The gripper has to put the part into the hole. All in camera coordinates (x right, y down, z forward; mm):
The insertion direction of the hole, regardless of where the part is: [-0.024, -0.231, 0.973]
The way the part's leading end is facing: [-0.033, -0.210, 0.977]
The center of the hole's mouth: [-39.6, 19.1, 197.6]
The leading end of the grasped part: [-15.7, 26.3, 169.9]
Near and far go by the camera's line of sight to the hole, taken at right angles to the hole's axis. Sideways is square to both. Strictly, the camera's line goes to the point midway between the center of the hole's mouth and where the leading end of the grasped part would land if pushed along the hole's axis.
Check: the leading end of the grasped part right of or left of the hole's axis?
right
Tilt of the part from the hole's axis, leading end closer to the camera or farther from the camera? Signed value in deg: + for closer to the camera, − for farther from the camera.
-1
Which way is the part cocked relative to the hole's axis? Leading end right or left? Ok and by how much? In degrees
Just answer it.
0°
